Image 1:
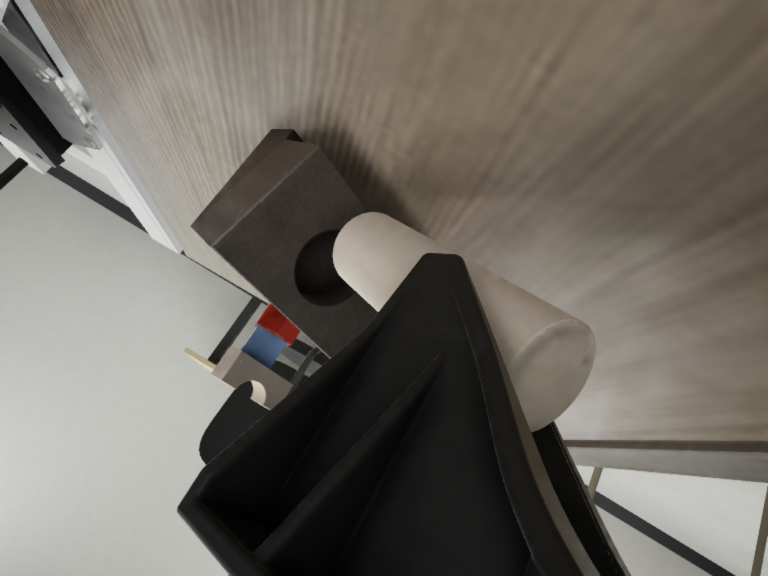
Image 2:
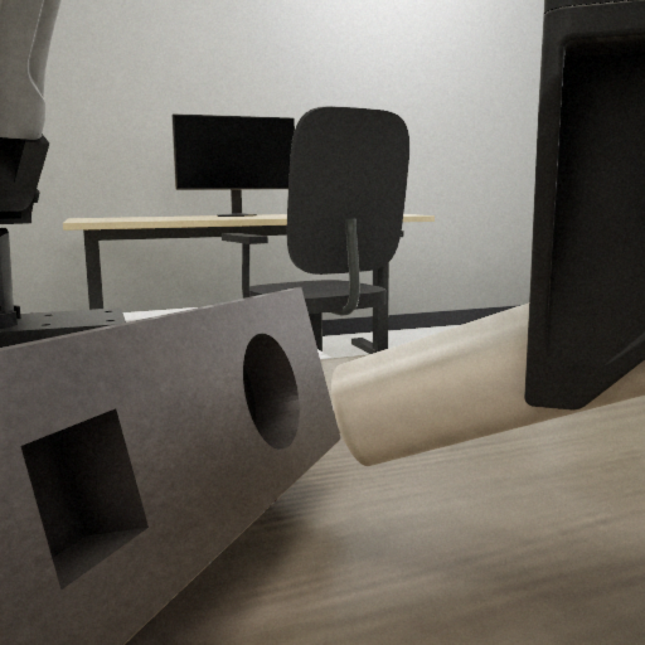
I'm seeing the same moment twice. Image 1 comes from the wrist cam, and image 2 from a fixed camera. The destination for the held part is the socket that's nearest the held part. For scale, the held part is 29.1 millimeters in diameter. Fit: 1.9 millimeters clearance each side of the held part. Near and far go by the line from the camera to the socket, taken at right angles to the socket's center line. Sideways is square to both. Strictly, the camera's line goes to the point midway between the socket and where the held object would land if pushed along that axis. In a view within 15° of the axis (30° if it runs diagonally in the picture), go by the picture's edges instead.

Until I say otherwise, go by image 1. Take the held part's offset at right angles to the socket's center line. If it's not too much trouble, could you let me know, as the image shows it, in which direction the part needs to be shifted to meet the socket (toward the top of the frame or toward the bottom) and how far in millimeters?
Toward the bottom of the frame, 13 mm

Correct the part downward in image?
Yes

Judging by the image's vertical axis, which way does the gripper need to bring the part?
Down

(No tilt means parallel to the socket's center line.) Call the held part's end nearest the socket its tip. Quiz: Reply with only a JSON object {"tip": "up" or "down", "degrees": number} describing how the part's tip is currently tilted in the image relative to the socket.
{"tip": "up", "degrees": 5.4}

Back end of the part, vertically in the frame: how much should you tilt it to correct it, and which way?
5.4°, up

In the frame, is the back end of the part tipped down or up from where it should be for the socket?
down
